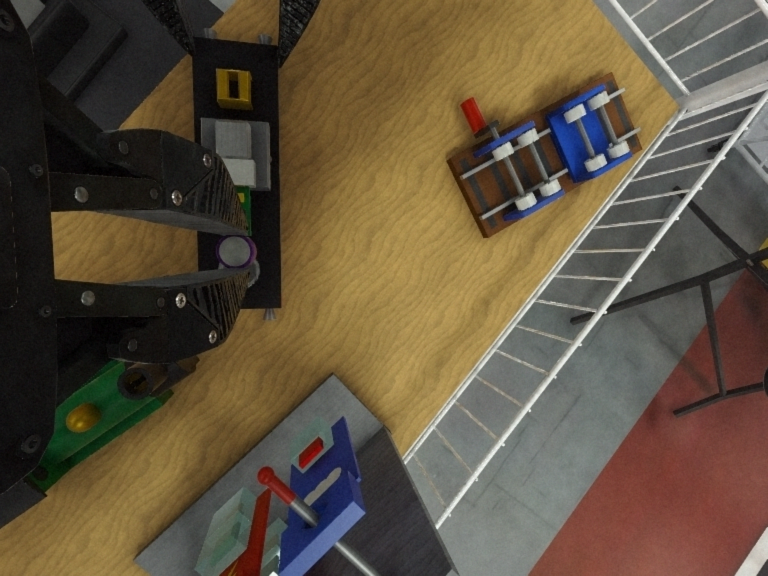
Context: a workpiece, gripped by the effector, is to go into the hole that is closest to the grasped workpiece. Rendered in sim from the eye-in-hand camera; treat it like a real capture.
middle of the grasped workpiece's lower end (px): (238, 251)
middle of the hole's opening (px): (238, 270)
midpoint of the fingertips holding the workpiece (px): (239, 251)
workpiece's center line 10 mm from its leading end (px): (234, 251)
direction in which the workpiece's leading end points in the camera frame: [-0.16, -0.08, 0.98]

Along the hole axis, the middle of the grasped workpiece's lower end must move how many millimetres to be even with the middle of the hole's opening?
Unclear from nearly end-on: about 27 to 53 mm. A side view would settle it.
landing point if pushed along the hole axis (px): (247, 252)

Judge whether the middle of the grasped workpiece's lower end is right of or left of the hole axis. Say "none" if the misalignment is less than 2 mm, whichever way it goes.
right

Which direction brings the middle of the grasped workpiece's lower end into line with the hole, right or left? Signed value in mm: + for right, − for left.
-5

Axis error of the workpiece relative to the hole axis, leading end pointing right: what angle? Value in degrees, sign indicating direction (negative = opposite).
+2

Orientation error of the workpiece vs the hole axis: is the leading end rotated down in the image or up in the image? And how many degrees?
0°

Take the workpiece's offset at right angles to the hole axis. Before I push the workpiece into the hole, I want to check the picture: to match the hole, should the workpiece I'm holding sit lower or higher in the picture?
lower

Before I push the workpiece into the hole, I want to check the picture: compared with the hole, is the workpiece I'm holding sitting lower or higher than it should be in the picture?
higher
